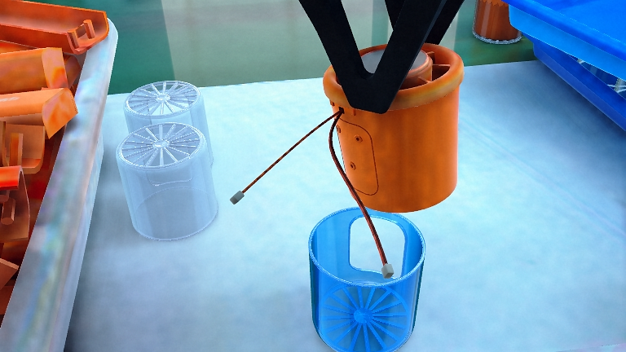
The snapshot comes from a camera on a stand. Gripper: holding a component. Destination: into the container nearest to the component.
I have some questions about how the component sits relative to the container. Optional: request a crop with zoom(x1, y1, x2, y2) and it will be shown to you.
zoom(250, 50, 550, 350)
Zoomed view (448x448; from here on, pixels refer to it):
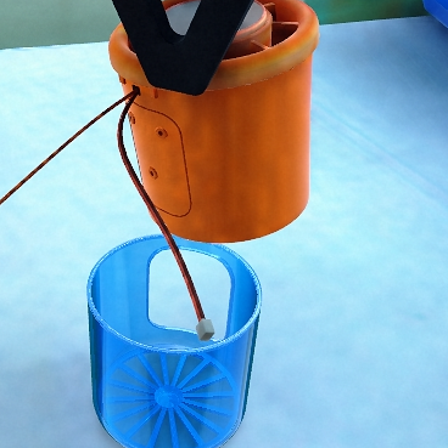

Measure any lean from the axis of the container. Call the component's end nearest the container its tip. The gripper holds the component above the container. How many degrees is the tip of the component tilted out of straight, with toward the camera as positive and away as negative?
+4°

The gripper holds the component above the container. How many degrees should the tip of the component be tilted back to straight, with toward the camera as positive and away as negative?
-4°

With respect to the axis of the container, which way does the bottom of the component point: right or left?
Right

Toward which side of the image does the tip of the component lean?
Right

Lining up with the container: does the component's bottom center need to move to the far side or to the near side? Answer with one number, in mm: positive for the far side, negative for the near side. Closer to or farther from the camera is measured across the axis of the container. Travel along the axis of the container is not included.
-9.9

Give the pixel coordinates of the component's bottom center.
x=227, y=196

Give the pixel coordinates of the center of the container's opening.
x=173, y=288

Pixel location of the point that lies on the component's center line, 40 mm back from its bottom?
x=215, y=79

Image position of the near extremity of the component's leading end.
x=225, y=244

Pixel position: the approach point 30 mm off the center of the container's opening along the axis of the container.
x=177, y=214

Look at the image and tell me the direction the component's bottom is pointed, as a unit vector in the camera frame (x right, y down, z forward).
[0.16, 0.84, 0.52]

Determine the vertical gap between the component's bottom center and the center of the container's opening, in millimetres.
30.6 mm

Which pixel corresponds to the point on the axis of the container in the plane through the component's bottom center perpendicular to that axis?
x=177, y=213

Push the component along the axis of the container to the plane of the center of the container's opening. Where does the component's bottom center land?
x=220, y=271

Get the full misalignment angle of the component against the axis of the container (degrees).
9°
